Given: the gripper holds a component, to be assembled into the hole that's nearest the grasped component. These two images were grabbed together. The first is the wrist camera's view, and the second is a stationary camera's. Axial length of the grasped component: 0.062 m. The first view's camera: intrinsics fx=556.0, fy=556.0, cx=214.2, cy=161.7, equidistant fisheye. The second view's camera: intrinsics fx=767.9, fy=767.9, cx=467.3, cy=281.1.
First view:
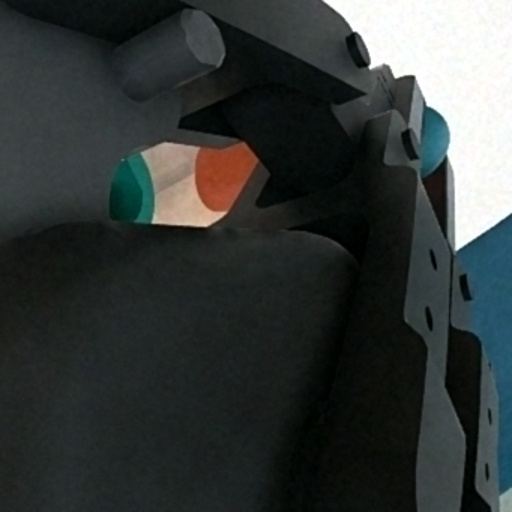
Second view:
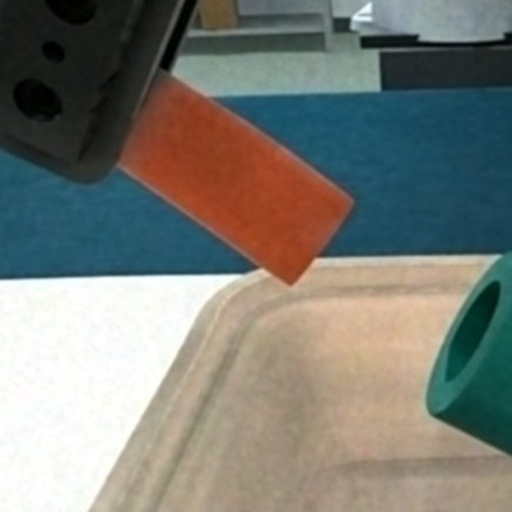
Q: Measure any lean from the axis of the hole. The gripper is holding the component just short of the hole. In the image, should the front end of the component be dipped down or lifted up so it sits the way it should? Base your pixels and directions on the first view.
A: down
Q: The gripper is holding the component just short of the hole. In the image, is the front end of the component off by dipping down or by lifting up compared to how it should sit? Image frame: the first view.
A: up
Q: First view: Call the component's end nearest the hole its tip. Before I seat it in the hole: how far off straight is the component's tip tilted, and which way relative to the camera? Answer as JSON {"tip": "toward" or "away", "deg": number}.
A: {"tip": "away", "deg": 5}
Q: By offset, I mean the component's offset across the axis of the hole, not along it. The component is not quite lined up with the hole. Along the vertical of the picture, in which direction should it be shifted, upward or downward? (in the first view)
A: Upward
